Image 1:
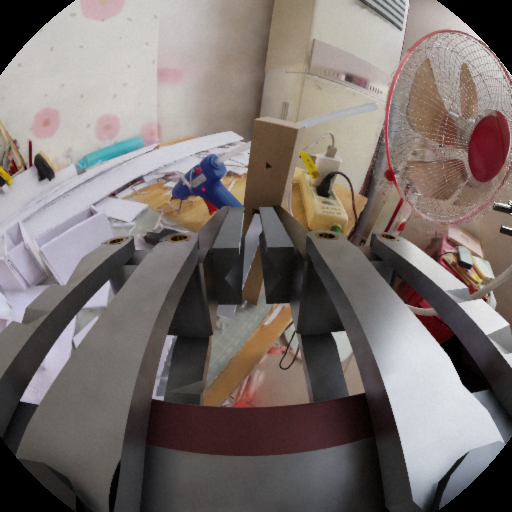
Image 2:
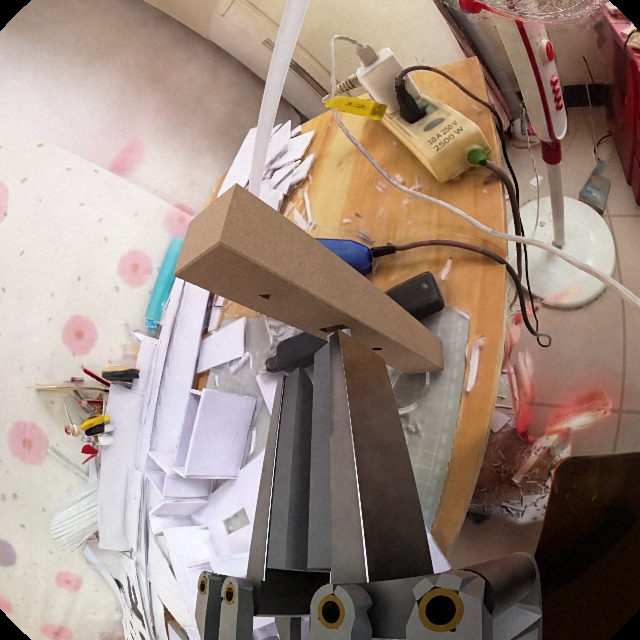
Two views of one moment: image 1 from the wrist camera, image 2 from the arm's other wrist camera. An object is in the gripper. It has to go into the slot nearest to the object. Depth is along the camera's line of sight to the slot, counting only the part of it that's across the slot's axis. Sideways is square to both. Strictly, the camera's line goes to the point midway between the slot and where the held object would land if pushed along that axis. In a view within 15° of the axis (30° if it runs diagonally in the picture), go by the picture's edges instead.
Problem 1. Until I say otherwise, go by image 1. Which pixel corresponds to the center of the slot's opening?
(259, 213)
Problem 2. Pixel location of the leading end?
(261, 216)
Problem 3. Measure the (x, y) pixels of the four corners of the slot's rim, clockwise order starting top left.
(252, 208), (268, 213), (266, 219), (251, 214)
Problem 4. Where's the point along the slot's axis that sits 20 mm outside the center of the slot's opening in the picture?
(246, 230)
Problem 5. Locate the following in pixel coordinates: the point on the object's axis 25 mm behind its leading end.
(249, 247)
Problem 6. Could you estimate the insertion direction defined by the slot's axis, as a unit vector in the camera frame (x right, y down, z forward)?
[0.39, -0.62, 0.68]
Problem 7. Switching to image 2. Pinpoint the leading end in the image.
(338, 331)
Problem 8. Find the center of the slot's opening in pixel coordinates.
(333, 328)
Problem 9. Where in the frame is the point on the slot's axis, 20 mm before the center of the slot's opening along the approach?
(331, 383)
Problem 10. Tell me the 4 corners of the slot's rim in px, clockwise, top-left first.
(318, 329), (342, 324), (349, 328), (326, 332)
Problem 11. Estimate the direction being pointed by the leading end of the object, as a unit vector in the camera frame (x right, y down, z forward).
[-0.20, -0.95, 0.25]
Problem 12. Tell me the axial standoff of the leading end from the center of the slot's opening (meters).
0.002 m
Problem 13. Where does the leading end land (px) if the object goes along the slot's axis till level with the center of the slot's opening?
(338, 327)
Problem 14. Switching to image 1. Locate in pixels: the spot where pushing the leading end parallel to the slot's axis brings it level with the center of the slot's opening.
(262, 215)
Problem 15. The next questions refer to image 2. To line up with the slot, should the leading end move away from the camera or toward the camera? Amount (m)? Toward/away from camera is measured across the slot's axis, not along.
away, 0.001 m
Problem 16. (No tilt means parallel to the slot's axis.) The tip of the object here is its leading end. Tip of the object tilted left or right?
Left
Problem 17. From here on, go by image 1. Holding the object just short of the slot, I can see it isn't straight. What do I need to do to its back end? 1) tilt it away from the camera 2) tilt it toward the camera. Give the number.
2
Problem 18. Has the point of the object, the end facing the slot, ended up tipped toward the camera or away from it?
Toward the camera
